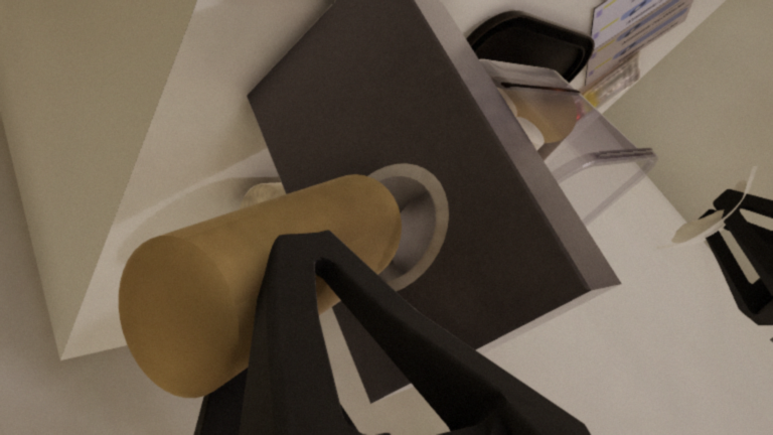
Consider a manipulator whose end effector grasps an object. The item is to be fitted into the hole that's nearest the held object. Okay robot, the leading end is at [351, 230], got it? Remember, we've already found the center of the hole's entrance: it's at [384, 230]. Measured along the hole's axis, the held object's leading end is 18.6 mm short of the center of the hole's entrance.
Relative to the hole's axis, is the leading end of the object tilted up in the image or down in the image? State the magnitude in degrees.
Up, 18.4°

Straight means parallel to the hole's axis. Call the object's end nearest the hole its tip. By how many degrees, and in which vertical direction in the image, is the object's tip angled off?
18.4° up

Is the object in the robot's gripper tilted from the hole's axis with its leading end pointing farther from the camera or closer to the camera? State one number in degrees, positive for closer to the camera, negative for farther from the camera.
-5.5

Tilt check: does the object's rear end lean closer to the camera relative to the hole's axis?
Yes
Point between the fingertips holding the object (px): [271, 269]
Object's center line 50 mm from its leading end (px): [243, 285]
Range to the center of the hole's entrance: 18.2 cm
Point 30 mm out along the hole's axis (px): [330, 225]
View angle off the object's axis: 37.1°
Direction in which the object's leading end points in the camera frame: [0.48, -0.25, 0.84]
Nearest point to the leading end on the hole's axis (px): [353, 227]
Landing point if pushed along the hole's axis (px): [383, 233]
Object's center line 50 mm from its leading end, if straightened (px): [228, 220]
